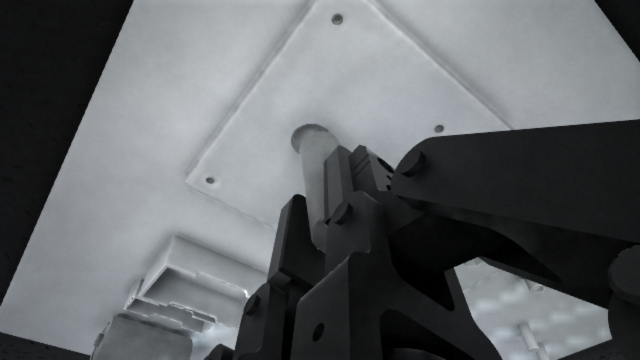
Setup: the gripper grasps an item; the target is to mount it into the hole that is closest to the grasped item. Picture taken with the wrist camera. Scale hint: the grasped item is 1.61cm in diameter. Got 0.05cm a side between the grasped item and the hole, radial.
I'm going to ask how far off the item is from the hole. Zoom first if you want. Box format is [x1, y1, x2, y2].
[260, 70, 380, 190]
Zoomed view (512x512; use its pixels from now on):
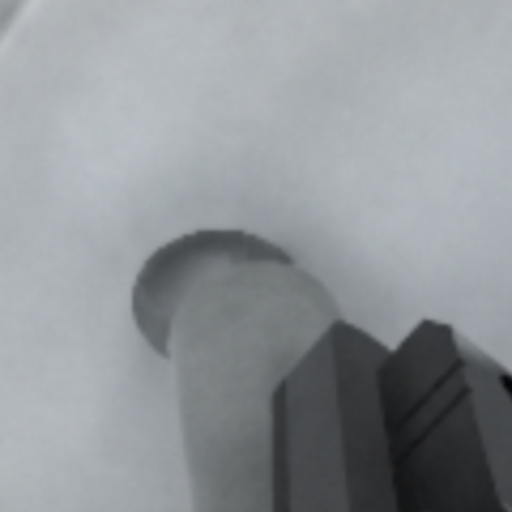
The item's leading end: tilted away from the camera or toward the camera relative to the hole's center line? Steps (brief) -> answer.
Leading end at (256, 339)
10 mm back along its center line: (269, 395)
If it were straight, that would be at (258, 408)
The difference has a component of 12.2 px toward the camera
At about 9.12 px/mm, that's 12.2 / 9.12 = 1.3 mm
Its rear end leans asin(1.3 / 10) = 7° that way, so its leading end points away from the camera
=> Away
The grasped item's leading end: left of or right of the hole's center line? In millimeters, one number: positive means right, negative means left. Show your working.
Leading end at (256, 339), hole at (220, 305)
Gap along the axis ≈ 12.8 mm
Pushed straight in, it lands at (255, 260)
Its miss has a component of 35.2 px right
Scale that way ≈ 10.24 px/mm
Offset = 35.2 / 10.24 = 3.4 mm
=> 3.4
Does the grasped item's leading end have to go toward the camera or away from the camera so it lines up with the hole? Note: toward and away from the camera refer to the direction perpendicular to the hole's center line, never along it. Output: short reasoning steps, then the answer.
Leading end at (256, 339), hole at (220, 305)
Gap along the axis ≈ 12.8 mm
Pushed straight in, it lands at (255, 260)
Its miss has a component of 45.3 px toward the camera
Scale that way ≈ 8.5 px/mm
Offset = 45.3 / 8.5 = 5.3 mm
=> Away
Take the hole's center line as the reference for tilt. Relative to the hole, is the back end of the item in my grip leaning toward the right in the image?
Yes
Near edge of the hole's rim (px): (219, 231)
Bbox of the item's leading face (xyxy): [168, 259, 344, 414]
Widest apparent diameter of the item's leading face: 178 px
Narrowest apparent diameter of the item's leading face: 154 px
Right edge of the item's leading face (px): (344, 334)
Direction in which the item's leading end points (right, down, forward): [-0.11, -0.55, 0.83]
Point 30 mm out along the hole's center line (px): (218, 511)
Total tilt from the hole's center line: 10°
